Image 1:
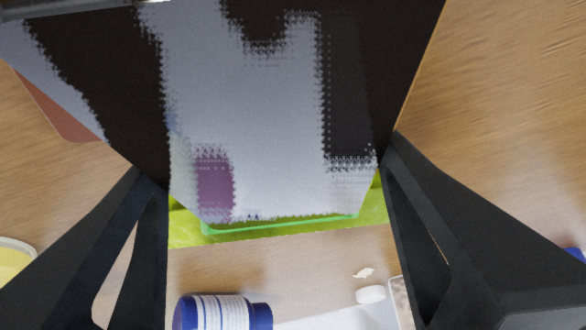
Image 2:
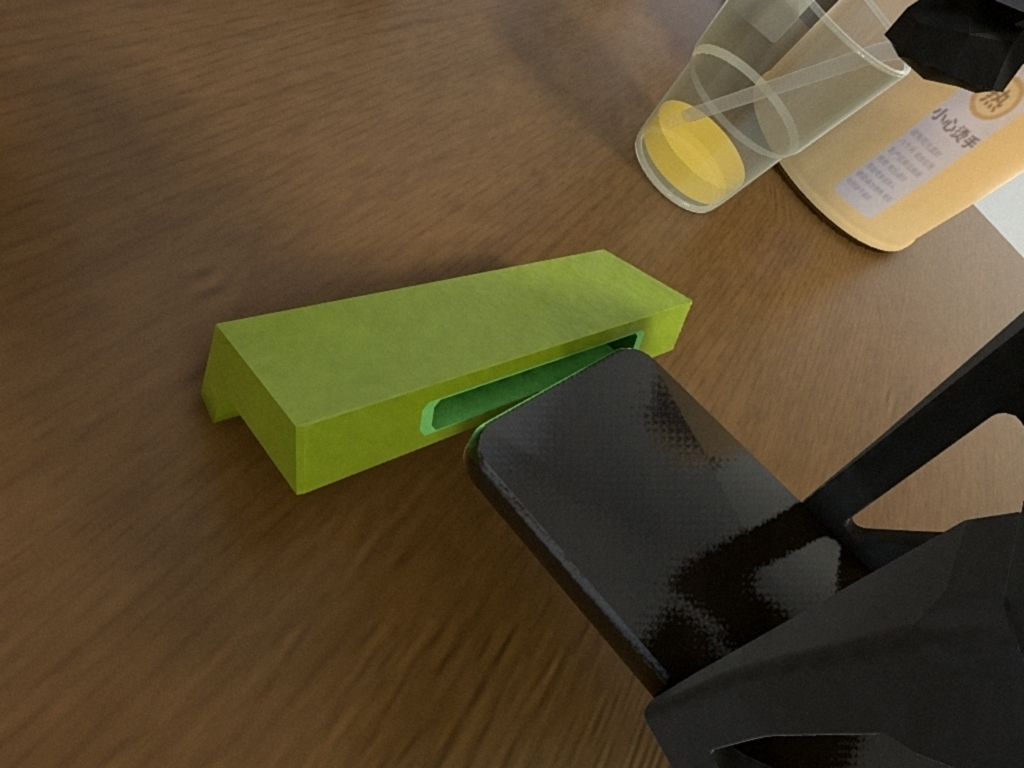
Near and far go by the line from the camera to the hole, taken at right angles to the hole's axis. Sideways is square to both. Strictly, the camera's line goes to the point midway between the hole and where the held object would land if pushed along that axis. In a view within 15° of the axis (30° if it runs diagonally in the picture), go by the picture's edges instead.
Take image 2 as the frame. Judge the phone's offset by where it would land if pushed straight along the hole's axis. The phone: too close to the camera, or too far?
Too close
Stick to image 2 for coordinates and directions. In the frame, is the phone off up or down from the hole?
down
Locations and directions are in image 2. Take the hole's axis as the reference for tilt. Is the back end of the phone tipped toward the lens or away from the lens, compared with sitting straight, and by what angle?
Away from the lens, 16°
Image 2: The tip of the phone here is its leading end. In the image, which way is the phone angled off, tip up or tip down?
Tip up
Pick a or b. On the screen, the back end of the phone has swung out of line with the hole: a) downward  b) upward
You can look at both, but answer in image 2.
a
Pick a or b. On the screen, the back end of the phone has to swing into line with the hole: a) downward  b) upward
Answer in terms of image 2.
b
